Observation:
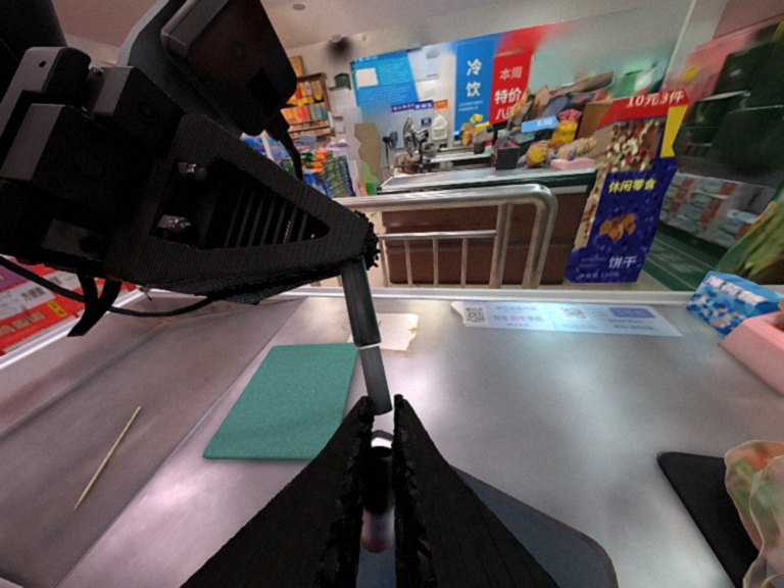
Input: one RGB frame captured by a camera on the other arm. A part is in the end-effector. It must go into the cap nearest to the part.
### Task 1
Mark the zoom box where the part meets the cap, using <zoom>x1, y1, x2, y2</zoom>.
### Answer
<zoom>320, 330, 470, 480</zoom>
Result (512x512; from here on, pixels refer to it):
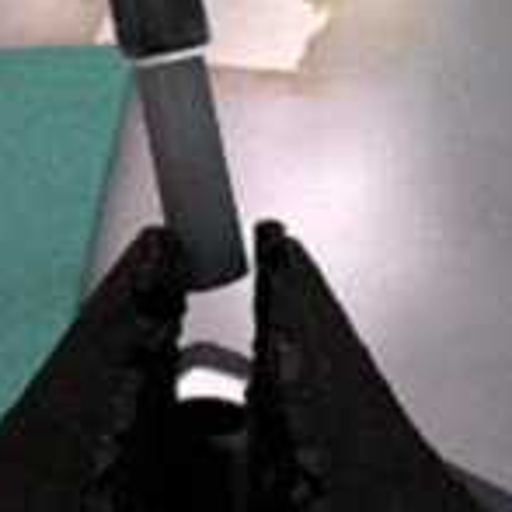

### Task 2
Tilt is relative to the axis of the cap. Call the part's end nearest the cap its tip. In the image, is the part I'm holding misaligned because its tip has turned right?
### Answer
Yes

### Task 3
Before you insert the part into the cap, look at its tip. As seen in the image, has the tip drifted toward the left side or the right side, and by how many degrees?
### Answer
The right side, 14.9 degrees

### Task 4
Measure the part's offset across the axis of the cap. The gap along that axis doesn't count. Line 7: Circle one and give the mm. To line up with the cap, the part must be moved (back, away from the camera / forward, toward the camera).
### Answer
Forward, toward the camera, 4 mm

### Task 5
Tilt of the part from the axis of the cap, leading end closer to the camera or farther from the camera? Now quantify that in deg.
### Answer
1.1° closer

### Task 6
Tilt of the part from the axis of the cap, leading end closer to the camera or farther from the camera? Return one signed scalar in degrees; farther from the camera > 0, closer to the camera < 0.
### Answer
-1.1

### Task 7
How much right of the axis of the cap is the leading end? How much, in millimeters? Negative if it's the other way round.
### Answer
0

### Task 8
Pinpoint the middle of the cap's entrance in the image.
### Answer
(206, 416)

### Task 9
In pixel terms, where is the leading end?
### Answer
(214, 279)

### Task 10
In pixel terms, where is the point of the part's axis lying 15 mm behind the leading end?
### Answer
(184, 137)

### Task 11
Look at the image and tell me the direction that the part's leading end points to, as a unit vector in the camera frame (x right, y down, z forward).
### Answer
[0.22, 0.96, -0.19]

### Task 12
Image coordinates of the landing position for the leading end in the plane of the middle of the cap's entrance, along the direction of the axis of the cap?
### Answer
(209, 401)

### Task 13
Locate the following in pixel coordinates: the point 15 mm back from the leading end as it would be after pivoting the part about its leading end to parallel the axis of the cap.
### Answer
(219, 133)
